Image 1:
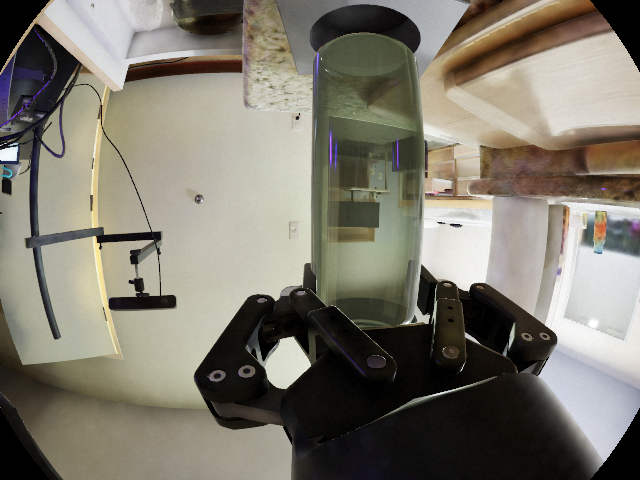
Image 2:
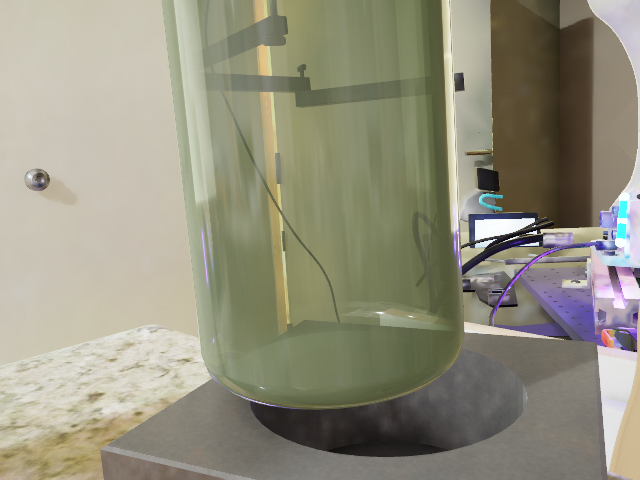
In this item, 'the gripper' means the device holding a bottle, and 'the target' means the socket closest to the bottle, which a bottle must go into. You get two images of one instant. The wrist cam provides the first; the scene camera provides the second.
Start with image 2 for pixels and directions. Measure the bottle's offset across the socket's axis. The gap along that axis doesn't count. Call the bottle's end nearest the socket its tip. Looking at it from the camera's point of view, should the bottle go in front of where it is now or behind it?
front
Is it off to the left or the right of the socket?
left
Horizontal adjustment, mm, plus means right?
13 mm
